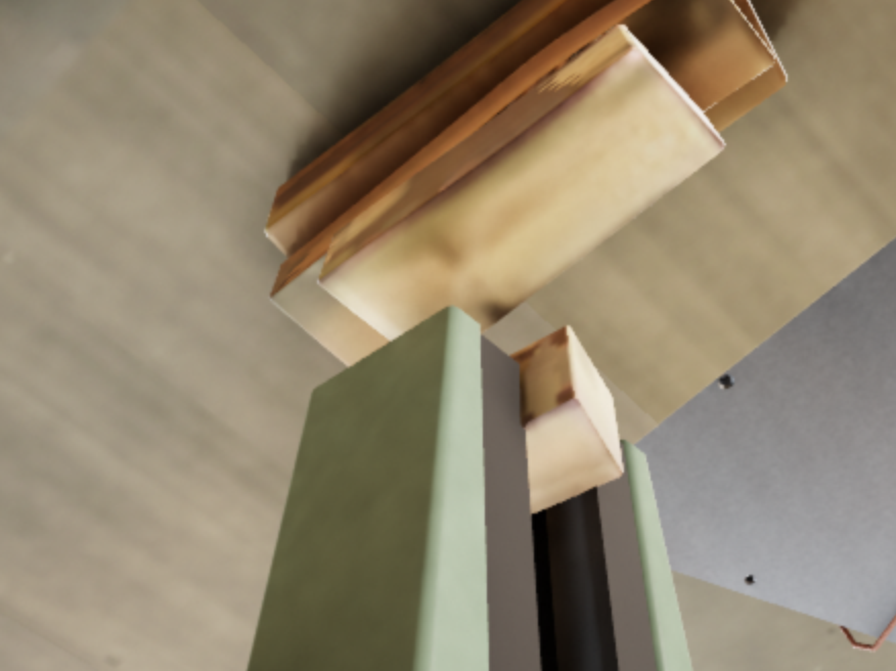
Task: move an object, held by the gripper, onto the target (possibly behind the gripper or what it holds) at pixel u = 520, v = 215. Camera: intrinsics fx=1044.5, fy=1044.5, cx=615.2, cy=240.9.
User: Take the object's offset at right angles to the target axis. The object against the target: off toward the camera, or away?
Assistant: away
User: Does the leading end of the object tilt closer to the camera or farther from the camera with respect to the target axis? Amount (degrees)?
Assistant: Closer, 17.4°
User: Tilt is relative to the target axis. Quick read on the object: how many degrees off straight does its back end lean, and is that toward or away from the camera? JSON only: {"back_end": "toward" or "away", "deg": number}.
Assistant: {"back_end": "away", "deg": 17.4}
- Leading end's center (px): (523, 390)
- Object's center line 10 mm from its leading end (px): (528, 457)
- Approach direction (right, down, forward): [-0.11, -0.41, 0.91]
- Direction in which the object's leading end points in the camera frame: [-0.12, -0.66, 0.74]
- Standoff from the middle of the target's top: 3.9 mm
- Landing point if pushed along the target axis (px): (522, 373)
